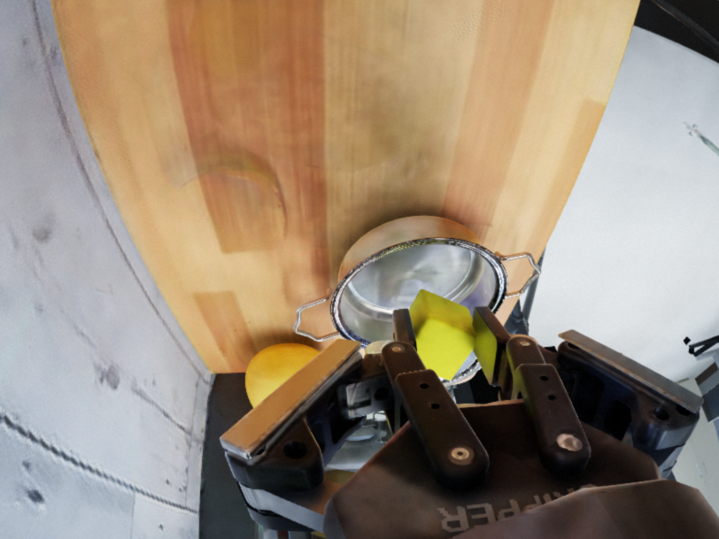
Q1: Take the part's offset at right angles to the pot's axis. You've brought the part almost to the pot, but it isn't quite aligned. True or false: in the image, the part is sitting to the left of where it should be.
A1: False
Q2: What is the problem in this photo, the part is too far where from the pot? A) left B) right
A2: B
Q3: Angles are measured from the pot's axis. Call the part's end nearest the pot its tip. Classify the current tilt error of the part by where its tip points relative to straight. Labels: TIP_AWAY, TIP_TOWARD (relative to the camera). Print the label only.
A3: TIP_AWAY
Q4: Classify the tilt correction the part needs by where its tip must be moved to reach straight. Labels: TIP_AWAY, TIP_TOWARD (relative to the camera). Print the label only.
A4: TIP_TOWARD
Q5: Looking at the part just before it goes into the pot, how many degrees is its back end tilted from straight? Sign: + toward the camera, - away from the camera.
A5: +23.7°
